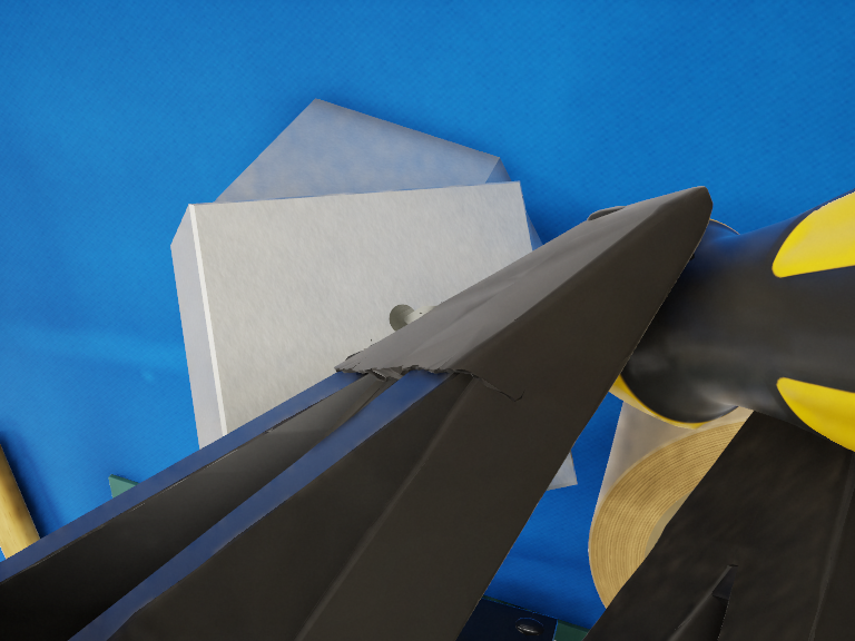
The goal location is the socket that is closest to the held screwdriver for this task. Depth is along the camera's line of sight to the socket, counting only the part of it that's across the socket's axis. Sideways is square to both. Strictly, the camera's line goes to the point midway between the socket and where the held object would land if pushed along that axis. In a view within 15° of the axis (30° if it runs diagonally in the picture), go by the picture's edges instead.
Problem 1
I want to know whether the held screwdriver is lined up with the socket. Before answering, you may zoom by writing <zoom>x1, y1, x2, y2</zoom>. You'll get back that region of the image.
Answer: <zoom>340, 250, 460, 370</zoom>
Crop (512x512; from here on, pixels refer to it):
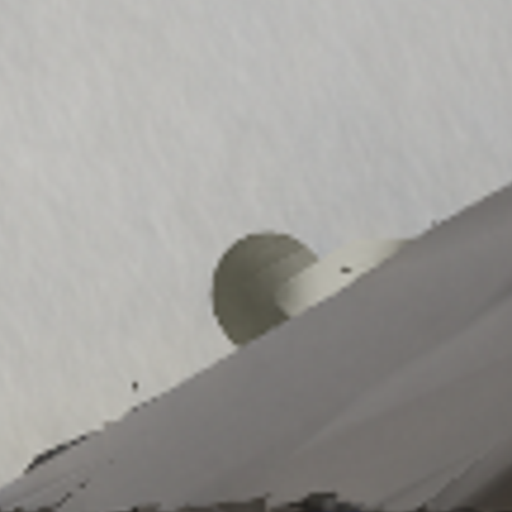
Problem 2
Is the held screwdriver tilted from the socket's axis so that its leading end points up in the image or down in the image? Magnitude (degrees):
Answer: Unclear from this view: somewhere between 24° up and 4° down. A closer look or another angle would help.
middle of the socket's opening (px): [272, 296]
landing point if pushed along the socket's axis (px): [277, 304]
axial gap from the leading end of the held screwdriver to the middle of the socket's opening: 1.8 mm
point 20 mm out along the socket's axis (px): [438, 206]
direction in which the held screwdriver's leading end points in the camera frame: [-0.37, -0.01, 0.93]
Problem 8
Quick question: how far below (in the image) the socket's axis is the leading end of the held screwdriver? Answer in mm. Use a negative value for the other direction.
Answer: 0.4
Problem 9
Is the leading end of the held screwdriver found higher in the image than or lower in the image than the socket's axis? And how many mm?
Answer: lower, 0.4 mm
